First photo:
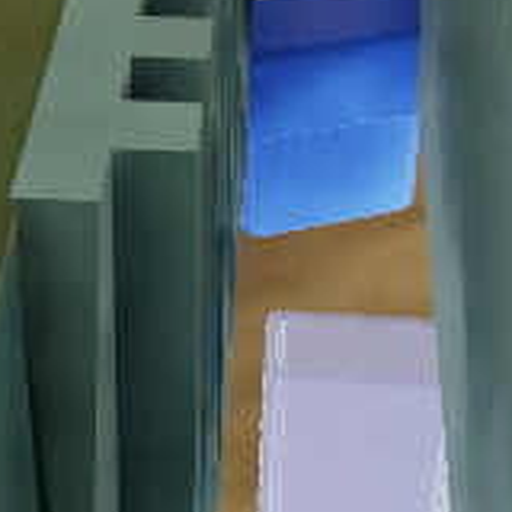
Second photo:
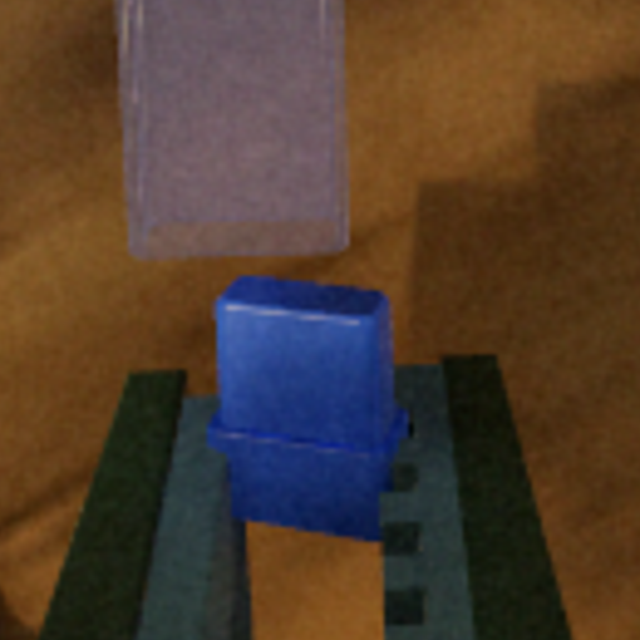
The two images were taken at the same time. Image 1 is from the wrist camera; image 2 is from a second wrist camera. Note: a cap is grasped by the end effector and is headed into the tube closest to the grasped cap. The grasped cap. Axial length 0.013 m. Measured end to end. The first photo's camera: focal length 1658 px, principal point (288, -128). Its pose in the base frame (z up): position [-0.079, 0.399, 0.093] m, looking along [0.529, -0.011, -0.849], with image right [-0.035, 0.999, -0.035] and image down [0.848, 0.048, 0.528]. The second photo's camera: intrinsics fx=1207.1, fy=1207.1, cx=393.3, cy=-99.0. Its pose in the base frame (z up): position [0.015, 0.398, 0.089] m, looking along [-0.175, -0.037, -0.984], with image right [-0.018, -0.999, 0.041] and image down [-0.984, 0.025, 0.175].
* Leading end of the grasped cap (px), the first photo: (322, 203)
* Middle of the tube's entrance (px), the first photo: (366, 348)
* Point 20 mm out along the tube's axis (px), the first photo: (392, 53)
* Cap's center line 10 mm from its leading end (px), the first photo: (329, 56)
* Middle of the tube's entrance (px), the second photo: (242, 235)
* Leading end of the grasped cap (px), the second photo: (302, 295)
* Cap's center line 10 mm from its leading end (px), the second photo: (309, 462)
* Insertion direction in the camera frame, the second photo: [-0.02, -0.99, -0.16]
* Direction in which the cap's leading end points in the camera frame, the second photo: [-0.03, -0.99, -0.17]
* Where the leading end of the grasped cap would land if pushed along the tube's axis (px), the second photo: (299, 195)
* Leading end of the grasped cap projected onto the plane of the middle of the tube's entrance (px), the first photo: (317, 279)
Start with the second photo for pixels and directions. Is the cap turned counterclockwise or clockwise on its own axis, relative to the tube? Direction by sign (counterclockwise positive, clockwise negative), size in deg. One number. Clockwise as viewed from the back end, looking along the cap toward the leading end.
18
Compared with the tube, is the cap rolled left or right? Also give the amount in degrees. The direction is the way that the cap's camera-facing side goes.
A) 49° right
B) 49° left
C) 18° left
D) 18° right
C
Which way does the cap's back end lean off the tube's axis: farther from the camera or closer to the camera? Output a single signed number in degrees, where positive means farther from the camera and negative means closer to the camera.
0
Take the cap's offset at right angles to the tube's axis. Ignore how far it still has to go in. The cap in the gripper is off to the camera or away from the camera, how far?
Away from the camera, 4.5 mm.
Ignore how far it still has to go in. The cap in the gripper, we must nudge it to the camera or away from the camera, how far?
To the camera, 4.5 mm.
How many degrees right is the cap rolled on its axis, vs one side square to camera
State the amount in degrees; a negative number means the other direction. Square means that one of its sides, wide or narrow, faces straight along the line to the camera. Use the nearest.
-21
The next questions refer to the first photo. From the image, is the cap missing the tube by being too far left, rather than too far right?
Yes
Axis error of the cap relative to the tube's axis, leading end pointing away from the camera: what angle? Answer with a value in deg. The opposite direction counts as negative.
0
